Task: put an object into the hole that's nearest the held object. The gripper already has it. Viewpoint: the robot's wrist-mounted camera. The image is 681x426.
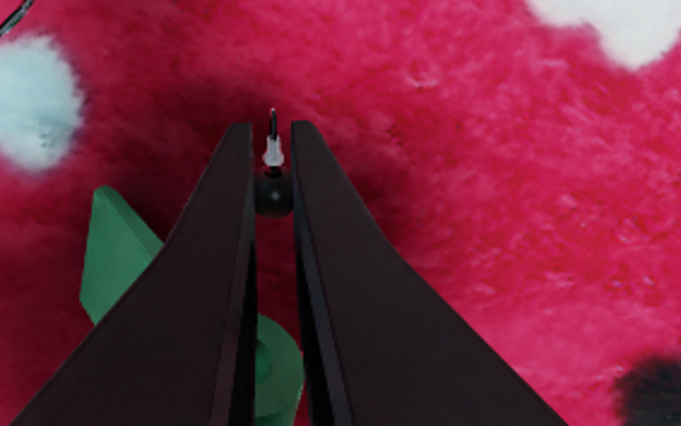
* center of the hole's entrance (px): (243, 358)
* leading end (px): (273, 212)
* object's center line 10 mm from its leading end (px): (273, 156)
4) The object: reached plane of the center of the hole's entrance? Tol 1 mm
no
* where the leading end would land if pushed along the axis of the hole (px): (240, 357)
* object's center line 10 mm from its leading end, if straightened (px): (286, 154)
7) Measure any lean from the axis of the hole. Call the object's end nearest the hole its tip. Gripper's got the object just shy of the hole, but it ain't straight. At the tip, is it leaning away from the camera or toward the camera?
Away
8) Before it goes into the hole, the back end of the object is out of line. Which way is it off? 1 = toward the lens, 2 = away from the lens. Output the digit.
1
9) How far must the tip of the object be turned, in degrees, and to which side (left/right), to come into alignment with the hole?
10 degrees, left
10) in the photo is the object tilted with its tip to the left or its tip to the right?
right
